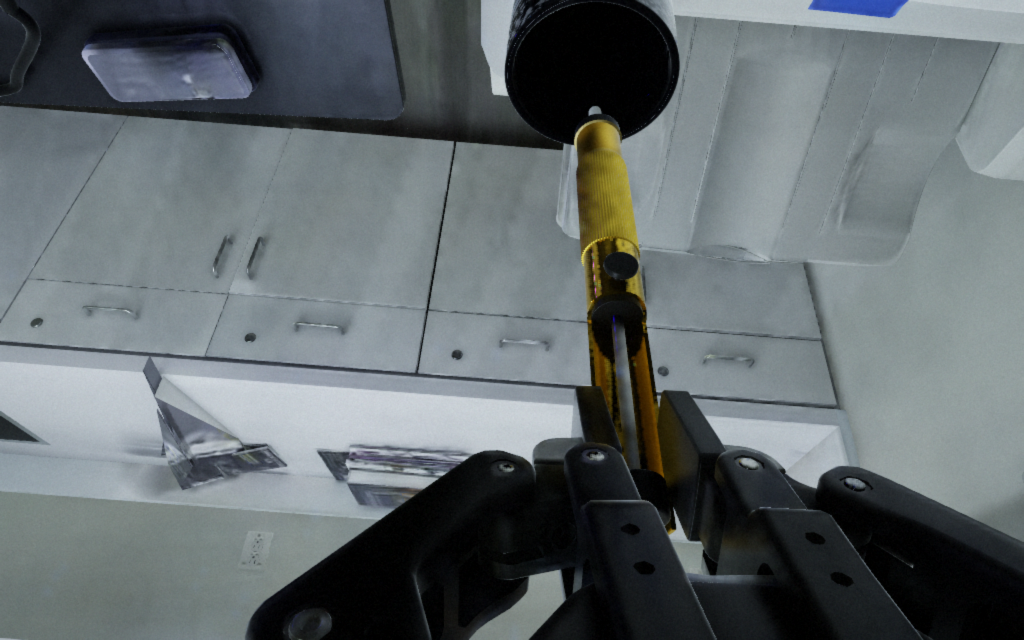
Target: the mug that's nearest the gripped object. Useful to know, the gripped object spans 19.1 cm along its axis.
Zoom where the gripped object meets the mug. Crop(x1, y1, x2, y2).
crop(430, 0, 740, 310)
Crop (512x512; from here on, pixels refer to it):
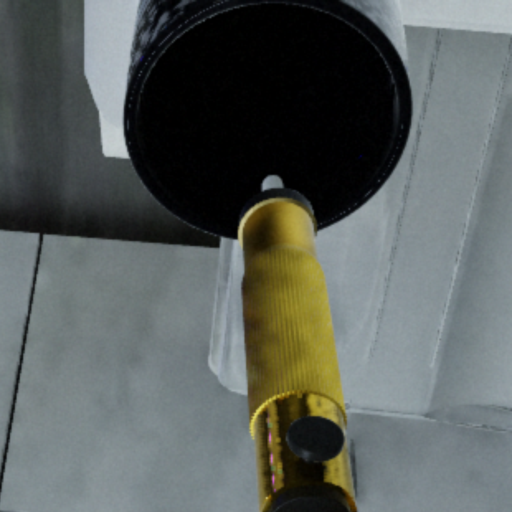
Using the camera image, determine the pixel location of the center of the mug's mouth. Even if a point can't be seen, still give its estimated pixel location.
x=264, y=132
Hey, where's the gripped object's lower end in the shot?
x=272, y=183
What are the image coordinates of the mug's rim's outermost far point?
x=264, y=236
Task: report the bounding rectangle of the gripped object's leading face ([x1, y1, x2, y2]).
[262, 174, 282, 193]
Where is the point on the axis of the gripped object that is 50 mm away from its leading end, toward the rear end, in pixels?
x=284, y=295
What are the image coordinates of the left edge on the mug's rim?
x=134, y=137
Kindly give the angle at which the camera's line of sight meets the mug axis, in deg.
35.2°
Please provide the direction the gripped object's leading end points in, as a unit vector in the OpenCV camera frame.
[0.03, -0.75, 0.66]
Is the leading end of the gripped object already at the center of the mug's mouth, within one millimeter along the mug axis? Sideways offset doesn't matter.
No
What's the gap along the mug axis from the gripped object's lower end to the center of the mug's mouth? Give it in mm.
44 mm
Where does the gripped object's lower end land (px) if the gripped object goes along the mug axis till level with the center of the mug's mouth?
x=272, y=85
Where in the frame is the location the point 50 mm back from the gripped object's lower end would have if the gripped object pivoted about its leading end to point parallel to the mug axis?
x=271, y=316
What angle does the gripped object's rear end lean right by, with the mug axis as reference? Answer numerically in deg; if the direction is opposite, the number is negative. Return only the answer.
3.2
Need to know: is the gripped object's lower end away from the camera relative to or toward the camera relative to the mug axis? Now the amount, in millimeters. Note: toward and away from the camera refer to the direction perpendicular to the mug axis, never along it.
Toward, 15 mm
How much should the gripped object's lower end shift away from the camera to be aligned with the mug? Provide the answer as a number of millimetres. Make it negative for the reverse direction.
15
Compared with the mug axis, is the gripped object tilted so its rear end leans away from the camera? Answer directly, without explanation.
No
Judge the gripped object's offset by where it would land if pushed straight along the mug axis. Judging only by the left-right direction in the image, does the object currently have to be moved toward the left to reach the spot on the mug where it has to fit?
Yes
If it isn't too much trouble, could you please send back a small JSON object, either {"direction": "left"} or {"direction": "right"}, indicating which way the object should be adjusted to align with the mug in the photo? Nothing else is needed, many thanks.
{"direction": "left"}
